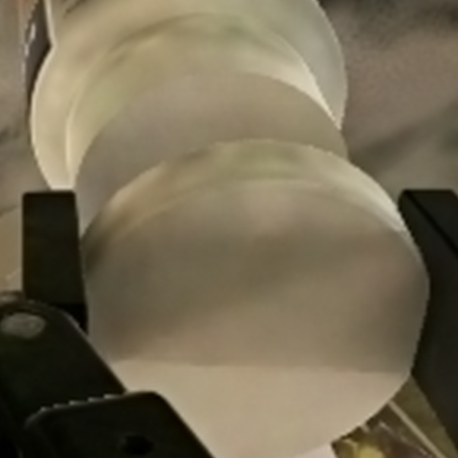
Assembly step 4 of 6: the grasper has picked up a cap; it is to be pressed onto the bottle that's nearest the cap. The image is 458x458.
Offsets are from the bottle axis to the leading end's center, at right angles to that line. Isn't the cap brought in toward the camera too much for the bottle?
No

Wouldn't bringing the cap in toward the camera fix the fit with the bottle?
Yes

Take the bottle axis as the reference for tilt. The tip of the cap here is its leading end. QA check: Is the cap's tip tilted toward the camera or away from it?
The tip is tilted 2° away from the camera.

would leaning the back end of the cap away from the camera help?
yes
